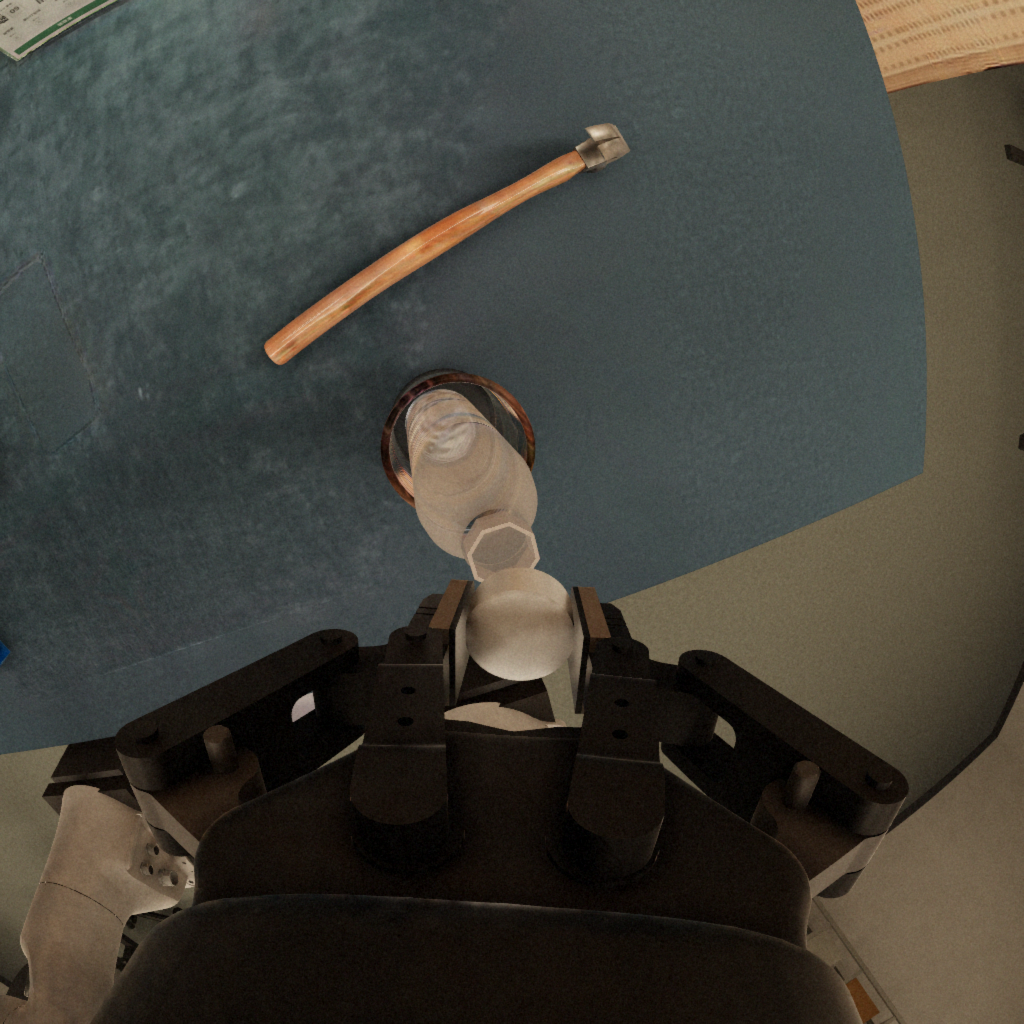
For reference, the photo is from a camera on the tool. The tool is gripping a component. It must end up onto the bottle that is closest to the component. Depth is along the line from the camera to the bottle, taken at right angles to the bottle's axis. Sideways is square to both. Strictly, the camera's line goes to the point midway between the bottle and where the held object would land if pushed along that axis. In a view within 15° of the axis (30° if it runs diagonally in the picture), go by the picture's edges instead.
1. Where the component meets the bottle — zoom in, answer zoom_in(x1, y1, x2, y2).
zoom_in(460, 490, 660, 690)
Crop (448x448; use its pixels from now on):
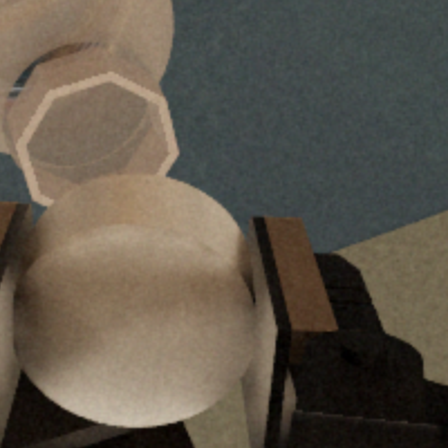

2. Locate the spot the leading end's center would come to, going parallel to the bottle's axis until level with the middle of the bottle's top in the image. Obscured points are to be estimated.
[96, 186]

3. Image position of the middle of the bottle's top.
[98, 150]

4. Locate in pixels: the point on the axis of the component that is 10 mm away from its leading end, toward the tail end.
[134, 317]

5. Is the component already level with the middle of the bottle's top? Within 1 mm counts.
no

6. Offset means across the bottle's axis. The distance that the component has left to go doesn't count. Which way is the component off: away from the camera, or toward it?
away

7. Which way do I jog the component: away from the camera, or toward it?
toward

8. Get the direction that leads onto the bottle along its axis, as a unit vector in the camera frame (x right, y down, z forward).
[-0.22, -0.34, 0.91]

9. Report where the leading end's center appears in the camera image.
[136, 275]

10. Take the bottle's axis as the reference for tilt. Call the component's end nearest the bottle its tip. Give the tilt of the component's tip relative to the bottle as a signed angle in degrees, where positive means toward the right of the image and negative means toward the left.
+14.4°

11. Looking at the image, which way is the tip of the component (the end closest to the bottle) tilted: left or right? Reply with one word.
right

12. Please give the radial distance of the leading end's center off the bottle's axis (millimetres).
6 mm
